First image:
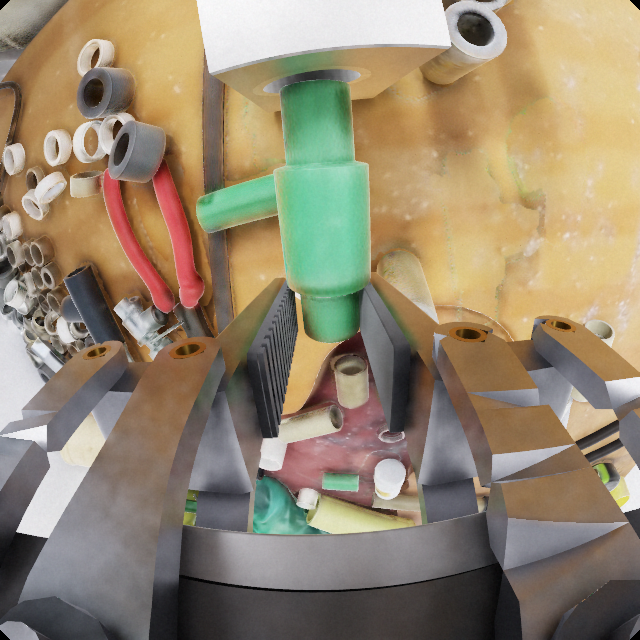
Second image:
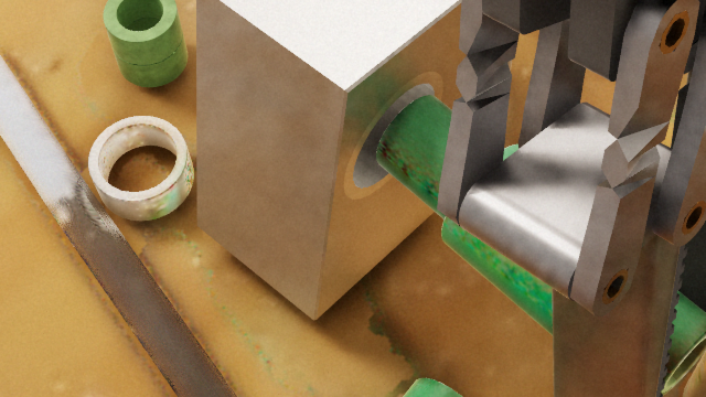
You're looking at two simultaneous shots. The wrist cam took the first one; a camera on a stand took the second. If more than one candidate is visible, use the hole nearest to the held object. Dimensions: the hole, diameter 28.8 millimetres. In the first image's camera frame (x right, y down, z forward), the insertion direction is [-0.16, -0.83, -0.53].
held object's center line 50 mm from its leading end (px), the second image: (574, 267)
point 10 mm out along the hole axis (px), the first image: (317, 112)
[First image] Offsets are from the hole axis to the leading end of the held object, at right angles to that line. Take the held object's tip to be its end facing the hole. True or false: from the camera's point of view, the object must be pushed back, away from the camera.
True
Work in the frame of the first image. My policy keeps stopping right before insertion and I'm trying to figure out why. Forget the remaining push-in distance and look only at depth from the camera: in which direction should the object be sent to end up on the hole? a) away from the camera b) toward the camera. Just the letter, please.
a
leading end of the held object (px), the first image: (314, 86)
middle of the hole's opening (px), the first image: (311, 81)
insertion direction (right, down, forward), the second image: [-0.75, -0.57, 0.34]
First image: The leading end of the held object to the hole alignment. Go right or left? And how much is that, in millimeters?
left, 0.5 mm
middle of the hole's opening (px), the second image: (394, 136)
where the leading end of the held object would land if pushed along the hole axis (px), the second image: (397, 123)
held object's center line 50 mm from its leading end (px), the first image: (326, 247)
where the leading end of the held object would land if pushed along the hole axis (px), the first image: (313, 78)
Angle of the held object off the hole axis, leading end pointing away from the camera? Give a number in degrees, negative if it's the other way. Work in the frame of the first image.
1
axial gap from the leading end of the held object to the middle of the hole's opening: 2.6 mm
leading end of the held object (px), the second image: (406, 130)
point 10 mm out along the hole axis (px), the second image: (427, 160)
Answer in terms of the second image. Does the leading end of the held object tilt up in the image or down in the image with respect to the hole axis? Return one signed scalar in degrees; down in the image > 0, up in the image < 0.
-3
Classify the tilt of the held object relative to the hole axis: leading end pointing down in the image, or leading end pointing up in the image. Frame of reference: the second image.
up
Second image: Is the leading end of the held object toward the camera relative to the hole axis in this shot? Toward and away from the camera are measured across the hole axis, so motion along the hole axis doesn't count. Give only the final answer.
yes
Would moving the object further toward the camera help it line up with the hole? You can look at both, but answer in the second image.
No
